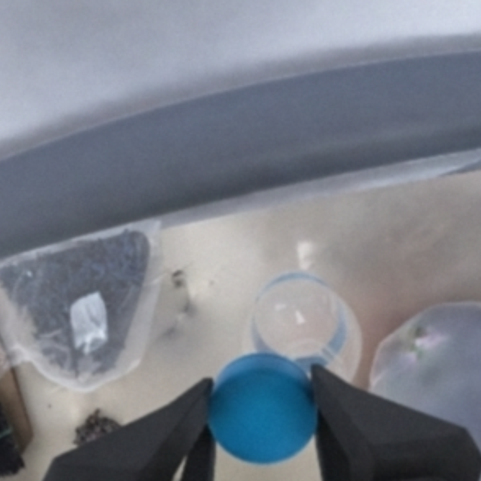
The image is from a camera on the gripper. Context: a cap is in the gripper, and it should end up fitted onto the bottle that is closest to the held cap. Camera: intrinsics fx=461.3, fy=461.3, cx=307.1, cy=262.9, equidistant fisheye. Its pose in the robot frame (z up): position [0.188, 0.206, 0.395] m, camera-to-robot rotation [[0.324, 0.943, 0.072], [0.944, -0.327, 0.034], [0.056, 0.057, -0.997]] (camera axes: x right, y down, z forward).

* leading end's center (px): (263, 399)
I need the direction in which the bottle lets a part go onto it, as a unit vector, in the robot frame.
[0.00, 0.00, -1.00]
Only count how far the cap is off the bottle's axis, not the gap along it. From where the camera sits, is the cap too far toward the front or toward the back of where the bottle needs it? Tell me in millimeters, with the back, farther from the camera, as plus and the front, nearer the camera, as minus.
-7.0 mm
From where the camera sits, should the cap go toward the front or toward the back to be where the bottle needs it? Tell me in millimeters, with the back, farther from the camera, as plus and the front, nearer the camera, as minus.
+7.0 mm
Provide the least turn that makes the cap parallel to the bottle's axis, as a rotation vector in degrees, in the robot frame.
[-1, -6, 0]
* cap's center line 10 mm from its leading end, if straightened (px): (262, 411)
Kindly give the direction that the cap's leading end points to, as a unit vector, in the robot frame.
[-0.10, 0.02, -0.99]
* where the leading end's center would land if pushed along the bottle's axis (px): (266, 370)
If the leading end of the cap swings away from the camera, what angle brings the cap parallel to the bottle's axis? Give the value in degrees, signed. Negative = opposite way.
+6
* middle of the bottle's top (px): (310, 385)
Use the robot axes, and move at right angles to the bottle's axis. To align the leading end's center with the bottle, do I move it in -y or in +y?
+y
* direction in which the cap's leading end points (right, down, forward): [-0.06, -0.16, 0.99]
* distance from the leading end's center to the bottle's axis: 18.0 mm
